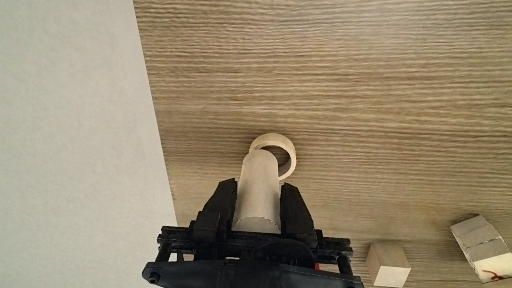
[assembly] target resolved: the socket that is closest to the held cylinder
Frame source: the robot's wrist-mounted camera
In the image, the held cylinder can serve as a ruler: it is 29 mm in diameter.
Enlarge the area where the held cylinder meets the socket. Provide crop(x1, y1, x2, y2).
crop(130, 98, 320, 288)
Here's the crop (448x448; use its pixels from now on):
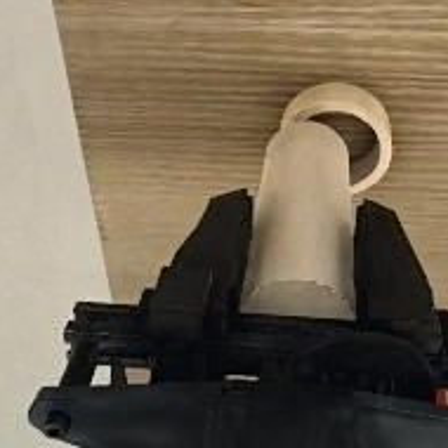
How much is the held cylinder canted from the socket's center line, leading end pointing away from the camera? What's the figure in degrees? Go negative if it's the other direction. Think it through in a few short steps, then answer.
If it were straight, the held cylinder would be seen about 34° from end-on
It's seen about 27° from end-on
Its rear end leans 34 - 27 = 7° toward the camera, so its leading end points away from the camera
Answer: 7
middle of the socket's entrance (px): (334, 151)
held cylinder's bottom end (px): (307, 158)
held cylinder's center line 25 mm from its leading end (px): (304, 193)
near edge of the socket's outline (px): (337, 111)
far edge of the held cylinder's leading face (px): (305, 194)
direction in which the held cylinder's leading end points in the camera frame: [0.04, -0.38, 0.92]
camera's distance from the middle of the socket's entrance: 25.5 cm
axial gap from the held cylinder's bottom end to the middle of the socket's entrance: 5.4 mm
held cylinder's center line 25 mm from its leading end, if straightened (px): (303, 201)
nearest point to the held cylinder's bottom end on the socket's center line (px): (334, 159)
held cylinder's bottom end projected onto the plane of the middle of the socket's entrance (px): (307, 150)
